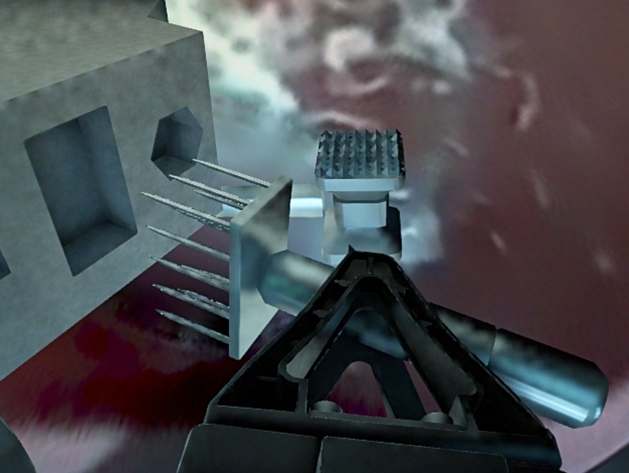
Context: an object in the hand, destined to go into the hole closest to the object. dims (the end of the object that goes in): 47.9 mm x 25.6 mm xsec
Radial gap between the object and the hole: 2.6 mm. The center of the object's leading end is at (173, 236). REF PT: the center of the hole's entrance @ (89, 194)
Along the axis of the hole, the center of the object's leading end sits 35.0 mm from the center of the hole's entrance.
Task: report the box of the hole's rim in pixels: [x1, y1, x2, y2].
[22, 104, 138, 277]

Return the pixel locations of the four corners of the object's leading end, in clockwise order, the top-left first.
(140, 192), (193, 158), (198, 270), (154, 310)

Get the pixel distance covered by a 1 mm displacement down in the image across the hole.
3.0

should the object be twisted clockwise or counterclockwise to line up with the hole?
counterclockwise

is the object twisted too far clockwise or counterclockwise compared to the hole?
clockwise

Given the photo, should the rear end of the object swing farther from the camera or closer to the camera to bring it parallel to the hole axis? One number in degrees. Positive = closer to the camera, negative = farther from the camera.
+6.3

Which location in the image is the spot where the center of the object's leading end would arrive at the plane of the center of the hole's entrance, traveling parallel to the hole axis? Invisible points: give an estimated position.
(95, 204)

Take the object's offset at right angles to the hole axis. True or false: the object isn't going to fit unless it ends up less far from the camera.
True

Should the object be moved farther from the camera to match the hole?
No

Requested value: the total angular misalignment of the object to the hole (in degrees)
6.4 degrees
